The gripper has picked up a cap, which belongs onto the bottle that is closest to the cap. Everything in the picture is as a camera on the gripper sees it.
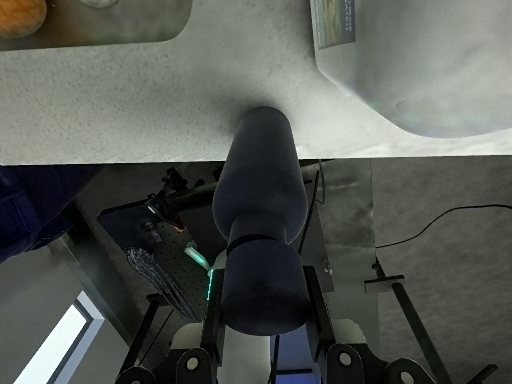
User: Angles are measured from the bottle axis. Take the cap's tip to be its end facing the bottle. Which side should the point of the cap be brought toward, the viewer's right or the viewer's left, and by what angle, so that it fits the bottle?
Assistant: The viewer's right, 3.3°
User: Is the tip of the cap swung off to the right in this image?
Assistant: No.
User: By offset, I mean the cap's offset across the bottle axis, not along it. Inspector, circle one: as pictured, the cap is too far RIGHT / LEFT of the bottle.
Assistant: Right
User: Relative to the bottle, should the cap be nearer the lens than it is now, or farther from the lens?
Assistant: Farther
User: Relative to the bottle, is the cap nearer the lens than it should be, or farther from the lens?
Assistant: Nearer
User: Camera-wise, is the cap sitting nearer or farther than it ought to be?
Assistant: nearer
